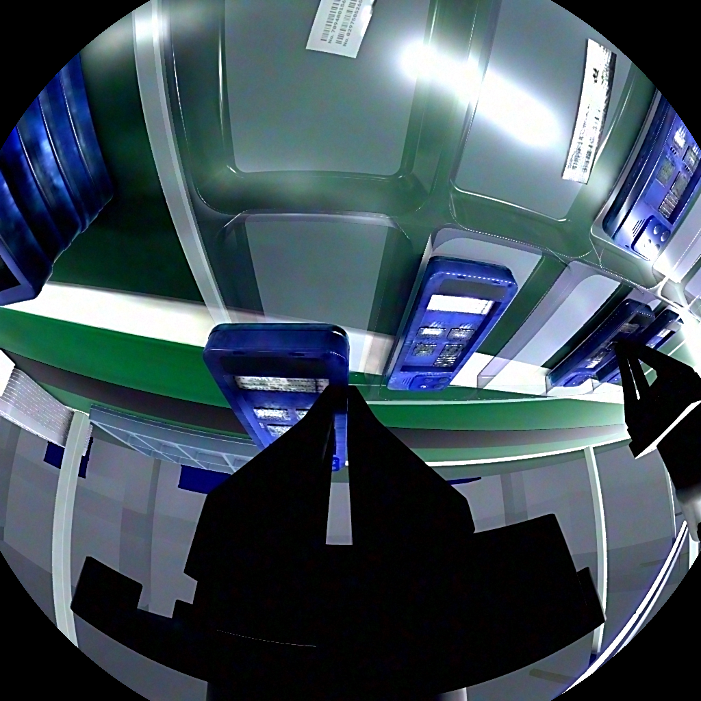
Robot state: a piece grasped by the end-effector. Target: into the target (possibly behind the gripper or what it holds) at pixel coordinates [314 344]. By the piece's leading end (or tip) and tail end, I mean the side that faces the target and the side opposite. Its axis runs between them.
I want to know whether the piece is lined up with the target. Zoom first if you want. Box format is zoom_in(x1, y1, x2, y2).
zoom_in(70, 150, 490, 570)
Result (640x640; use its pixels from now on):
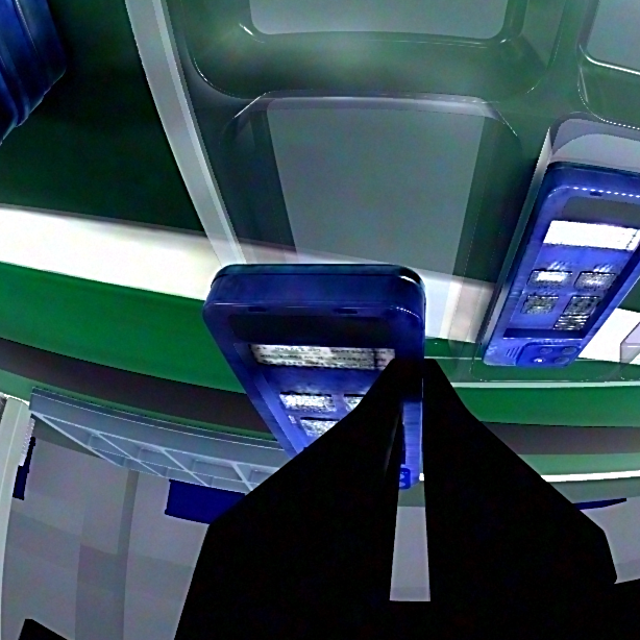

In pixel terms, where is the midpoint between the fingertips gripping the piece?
(413, 375)

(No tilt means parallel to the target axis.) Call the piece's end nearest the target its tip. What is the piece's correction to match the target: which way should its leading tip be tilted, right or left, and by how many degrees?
Left, 2 degrees

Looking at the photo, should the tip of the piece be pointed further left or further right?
It should be pointed further left.

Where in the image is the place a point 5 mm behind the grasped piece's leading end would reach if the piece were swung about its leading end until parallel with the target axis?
(351, 409)

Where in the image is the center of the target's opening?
(371, 295)

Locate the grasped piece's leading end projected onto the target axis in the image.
(364, 388)

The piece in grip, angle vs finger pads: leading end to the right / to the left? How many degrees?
0°

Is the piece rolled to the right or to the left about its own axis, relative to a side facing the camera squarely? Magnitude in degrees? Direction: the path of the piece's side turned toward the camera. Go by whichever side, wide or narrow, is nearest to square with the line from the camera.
left, 10°

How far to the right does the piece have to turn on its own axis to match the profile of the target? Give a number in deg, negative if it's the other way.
3

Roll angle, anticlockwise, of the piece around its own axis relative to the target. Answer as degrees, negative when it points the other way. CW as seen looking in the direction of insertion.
3

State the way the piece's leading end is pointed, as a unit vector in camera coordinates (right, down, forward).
[0.00, -0.75, 0.66]

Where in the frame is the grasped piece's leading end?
(352, 395)

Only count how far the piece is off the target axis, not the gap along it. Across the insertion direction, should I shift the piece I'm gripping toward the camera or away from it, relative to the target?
I should shift it toward the camera.

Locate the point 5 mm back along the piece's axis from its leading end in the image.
(350, 408)

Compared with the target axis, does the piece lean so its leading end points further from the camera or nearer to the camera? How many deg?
further, 8°

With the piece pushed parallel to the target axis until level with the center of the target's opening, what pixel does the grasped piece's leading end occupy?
(359, 306)

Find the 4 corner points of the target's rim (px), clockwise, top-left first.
(206, 115), (534, 123), (453, 380), (301, 374)
